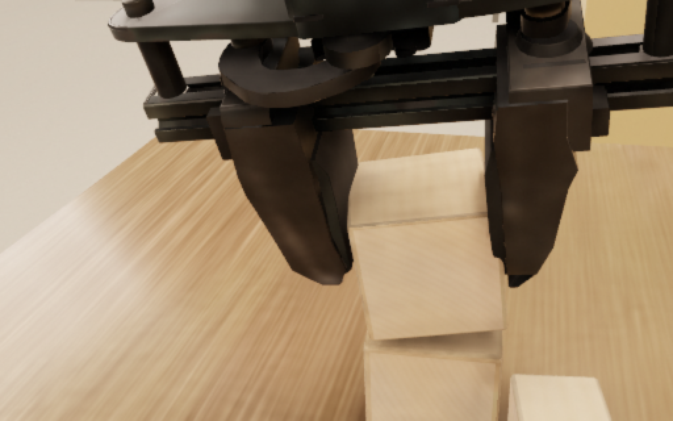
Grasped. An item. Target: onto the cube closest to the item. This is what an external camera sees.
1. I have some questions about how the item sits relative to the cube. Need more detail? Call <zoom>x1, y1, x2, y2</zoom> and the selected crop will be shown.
<zoom>310, 120, 590, 400</zoom>
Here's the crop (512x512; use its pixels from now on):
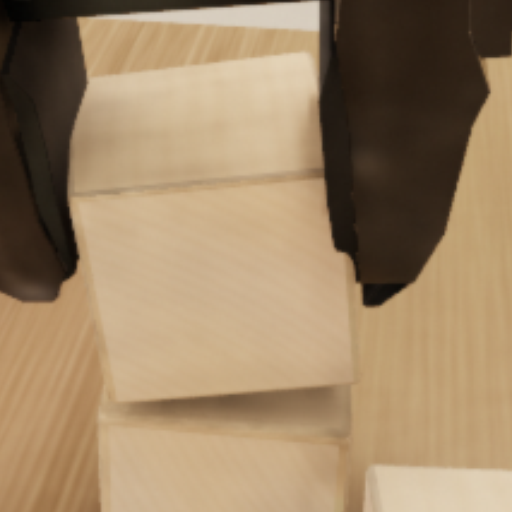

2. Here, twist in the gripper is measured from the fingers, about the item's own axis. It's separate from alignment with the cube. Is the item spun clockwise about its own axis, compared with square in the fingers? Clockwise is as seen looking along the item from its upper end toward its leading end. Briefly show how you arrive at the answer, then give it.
Across its leading end, its midline runs from (104, 331) to (343, 307)
Square in the fingers, that would run from (105, 320) to (344, 318)
So it's rolled about 9° anticlockwise
=> no

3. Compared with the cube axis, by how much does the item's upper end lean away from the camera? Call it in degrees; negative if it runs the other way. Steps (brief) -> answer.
If it were straight, the item would be seen about 56° from end-on
It's seen about 52° from end-on
Its upper end leans 56 - 52 = 4° nearer to the camera, so its leading end points further from the camera
=> -4

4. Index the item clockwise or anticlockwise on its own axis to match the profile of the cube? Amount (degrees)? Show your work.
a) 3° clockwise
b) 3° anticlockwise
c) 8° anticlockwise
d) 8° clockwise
Across its leading end, its midline runs from (104, 331) to (343, 307)
Matched to the cube, that would run from (105, 321) to (344, 317)
So it's rolled about 8° anticlockwise
=> d

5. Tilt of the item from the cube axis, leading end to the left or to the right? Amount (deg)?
6° right

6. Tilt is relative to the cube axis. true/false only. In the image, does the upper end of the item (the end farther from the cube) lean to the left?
true

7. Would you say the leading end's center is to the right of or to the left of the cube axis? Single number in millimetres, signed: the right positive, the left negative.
-0.9

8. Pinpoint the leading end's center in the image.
(222, 319)

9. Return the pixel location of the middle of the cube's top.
(228, 354)

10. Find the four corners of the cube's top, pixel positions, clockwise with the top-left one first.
(124, 286), (350, 300), (354, 437), (92, 415)

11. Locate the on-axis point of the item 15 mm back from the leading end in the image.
(211, 224)

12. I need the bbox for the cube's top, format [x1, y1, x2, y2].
[92, 286, 354, 437]

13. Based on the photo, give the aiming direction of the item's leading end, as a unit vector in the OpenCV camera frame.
[0.16, 0.85, 0.51]

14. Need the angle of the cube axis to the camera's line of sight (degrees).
54

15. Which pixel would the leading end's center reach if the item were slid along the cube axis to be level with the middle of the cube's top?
(221, 353)

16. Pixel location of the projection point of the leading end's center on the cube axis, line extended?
(229, 320)

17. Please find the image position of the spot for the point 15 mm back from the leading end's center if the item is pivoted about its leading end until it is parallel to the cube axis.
(224, 219)

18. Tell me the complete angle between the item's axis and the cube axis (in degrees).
7
